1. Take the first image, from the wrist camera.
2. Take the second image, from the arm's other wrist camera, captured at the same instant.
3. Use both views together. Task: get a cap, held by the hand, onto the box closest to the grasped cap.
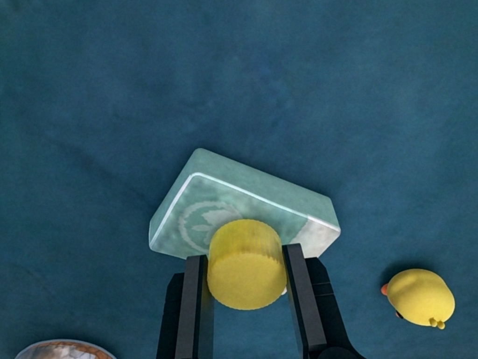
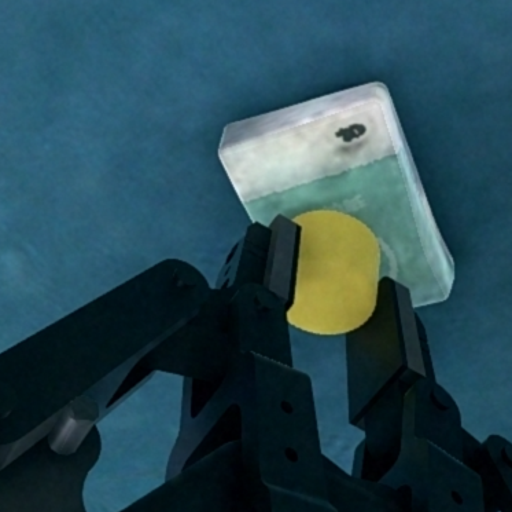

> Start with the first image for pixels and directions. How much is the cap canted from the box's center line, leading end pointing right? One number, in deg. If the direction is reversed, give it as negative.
+1
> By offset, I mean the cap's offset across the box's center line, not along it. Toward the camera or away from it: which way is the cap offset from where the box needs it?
Toward
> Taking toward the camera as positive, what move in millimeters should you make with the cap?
-4.1 mm
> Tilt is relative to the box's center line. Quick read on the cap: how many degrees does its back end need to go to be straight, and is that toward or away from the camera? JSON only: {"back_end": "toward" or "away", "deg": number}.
{"back_end": "away", "deg": 6}
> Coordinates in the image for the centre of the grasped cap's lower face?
(245, 248)
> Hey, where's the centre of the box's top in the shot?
(244, 244)
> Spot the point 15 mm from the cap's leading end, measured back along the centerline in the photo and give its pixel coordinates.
(246, 274)
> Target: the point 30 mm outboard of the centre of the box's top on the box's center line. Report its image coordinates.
(249, 304)
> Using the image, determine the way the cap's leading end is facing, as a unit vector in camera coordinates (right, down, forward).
[-0.01, -0.47, 0.88]
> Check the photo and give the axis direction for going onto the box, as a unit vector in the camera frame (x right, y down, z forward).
[-0.04, -0.56, 0.83]
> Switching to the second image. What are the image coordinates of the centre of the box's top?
(338, 228)
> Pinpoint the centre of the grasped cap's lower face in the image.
(328, 249)
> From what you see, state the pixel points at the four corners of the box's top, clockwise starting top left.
(215, 151), (377, 100), (454, 301), (306, 333)
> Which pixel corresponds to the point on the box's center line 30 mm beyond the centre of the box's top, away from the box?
(332, 295)
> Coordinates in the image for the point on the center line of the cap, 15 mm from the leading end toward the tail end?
(322, 286)
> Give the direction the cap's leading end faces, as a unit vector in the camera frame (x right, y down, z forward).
[0.17, -0.53, 0.83]
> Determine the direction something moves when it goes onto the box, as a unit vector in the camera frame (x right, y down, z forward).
[0.13, -0.45, 0.88]
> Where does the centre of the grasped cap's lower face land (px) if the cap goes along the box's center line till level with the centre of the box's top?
(330, 236)
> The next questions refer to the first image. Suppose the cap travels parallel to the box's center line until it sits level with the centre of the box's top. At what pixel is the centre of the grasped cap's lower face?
(244, 237)
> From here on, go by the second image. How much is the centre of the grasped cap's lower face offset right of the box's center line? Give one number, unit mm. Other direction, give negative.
-2.3
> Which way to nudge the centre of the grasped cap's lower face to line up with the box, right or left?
Right
